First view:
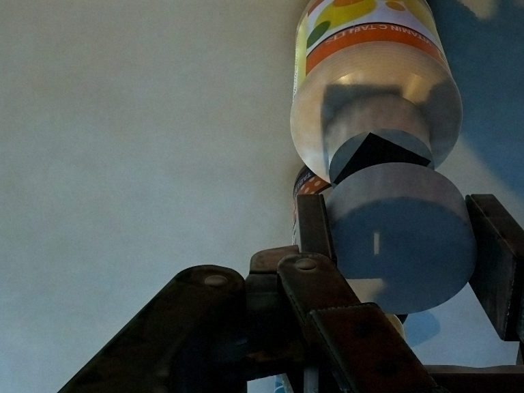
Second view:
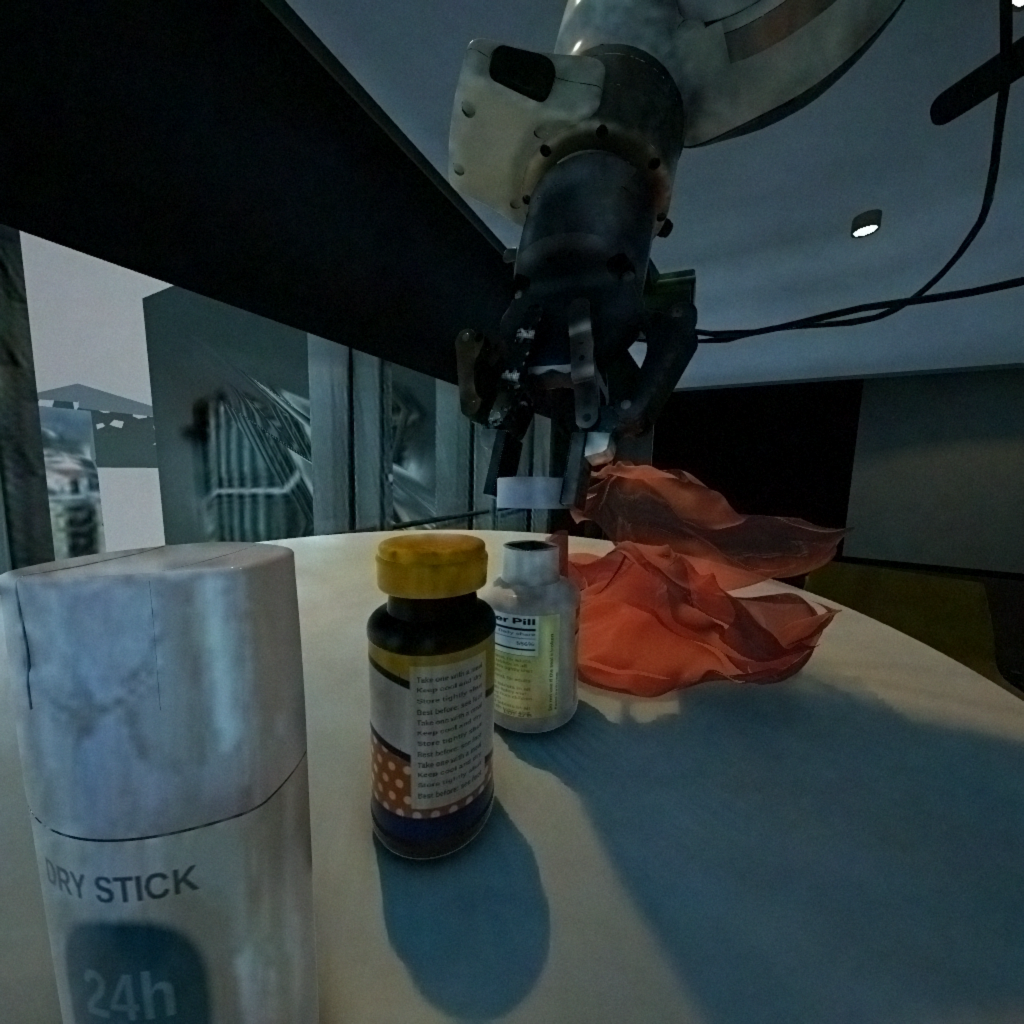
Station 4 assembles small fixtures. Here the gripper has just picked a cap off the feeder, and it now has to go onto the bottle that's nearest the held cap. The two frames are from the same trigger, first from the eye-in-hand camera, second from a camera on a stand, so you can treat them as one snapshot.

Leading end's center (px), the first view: (393,223)
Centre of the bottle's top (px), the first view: (381,172)
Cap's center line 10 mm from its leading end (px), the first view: (395,246)
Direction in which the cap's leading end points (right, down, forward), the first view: [0.10, -0.58, 0.81]
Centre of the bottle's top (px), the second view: (530,545)
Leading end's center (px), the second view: (533,507)
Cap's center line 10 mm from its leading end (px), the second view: (533,489)
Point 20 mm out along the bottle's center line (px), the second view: (531,509)
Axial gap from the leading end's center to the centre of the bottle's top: 0.021 m
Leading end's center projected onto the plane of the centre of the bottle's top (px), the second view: (532,546)
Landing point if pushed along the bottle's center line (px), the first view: (386,176)
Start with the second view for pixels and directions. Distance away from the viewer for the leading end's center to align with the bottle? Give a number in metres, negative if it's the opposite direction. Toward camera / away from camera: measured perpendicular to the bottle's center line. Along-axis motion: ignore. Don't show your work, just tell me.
0.002
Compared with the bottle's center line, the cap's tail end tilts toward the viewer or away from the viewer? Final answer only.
Away
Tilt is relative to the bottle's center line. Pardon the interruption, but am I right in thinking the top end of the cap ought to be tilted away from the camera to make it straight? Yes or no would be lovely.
No
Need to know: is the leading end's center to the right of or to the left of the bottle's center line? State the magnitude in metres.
0.001 m right
